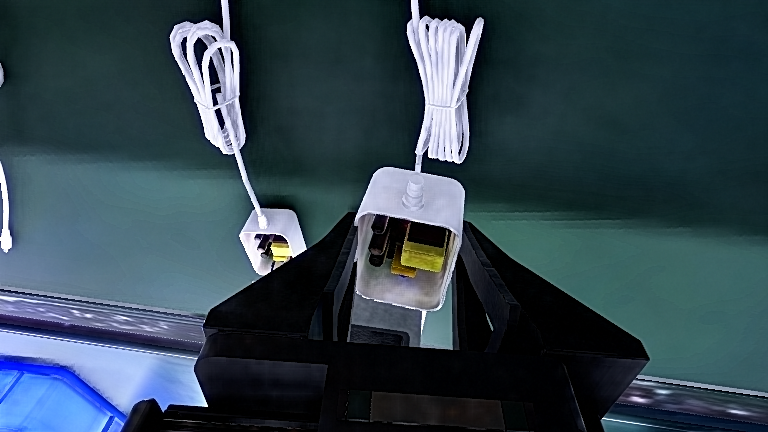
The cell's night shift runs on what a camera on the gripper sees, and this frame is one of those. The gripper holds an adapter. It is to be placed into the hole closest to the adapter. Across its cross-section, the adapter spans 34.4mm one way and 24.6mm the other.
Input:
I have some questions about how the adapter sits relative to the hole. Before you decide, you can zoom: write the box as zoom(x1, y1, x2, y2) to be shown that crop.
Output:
zoom(190, 72, 550, 432)
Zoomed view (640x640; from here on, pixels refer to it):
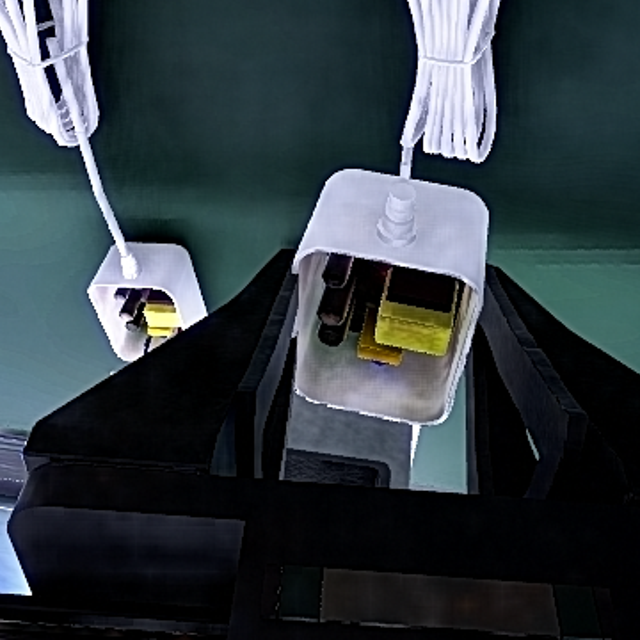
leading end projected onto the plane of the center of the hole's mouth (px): [353, 506]
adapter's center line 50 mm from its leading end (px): [401, 207]
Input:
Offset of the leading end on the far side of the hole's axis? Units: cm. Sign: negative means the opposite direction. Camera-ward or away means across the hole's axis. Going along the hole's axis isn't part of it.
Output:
0.0
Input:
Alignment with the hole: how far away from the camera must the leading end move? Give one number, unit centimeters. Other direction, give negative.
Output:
0.0
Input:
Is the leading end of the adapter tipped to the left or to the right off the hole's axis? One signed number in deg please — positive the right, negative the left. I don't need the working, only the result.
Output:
0
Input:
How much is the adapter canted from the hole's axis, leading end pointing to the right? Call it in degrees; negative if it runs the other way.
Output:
0
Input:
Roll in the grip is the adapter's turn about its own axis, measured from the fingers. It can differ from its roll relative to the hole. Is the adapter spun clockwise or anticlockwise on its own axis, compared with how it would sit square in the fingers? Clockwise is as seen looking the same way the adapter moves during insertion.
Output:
clockwise
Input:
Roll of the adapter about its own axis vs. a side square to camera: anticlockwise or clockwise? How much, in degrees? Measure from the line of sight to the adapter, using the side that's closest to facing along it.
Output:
clockwise, 3°
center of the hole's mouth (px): [316, 500]
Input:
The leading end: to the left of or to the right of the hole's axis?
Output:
right
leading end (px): [375, 370]
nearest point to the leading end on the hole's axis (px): [329, 363]
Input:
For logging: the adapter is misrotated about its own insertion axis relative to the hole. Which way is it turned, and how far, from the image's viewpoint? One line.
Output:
clockwise 5 degrees
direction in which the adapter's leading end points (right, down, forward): [-0.07, 0.70, 0.71]
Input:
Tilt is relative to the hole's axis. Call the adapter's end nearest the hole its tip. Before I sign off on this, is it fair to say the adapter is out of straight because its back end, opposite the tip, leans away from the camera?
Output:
No
